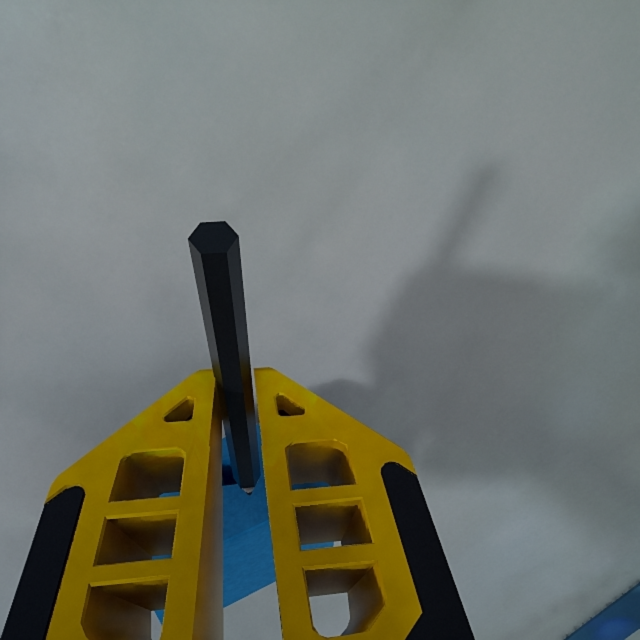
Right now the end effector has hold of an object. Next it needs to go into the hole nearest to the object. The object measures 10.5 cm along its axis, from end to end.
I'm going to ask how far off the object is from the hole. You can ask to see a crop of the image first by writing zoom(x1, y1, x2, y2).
zoom(180, 410, 340, 570)
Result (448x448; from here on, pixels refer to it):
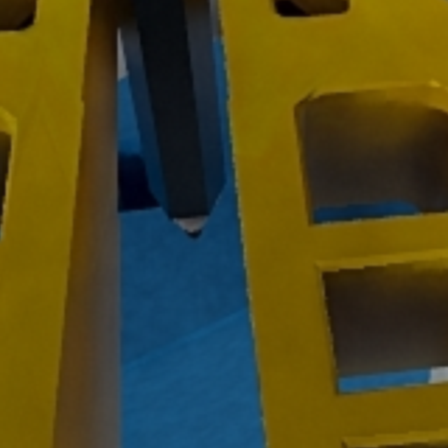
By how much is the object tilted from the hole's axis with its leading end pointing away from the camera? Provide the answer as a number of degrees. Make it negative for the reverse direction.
+7.5
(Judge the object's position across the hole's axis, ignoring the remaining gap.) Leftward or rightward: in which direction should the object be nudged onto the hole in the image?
Leftward
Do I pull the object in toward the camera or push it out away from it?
Push it out away from the camera, 11.3 mm.
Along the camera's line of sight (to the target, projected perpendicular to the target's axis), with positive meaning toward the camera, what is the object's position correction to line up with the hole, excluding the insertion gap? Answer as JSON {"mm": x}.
{"mm": -11.3}
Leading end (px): (194, 234)
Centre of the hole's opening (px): (135, 173)
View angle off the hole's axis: 30.2 degrees
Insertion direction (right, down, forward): [-0.03, 0.70, 0.72]
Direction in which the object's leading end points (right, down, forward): [-0.05, 0.60, 0.80]
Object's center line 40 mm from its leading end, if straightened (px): (169, 9)
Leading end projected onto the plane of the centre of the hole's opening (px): (197, 258)
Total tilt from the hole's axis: 7.5 degrees
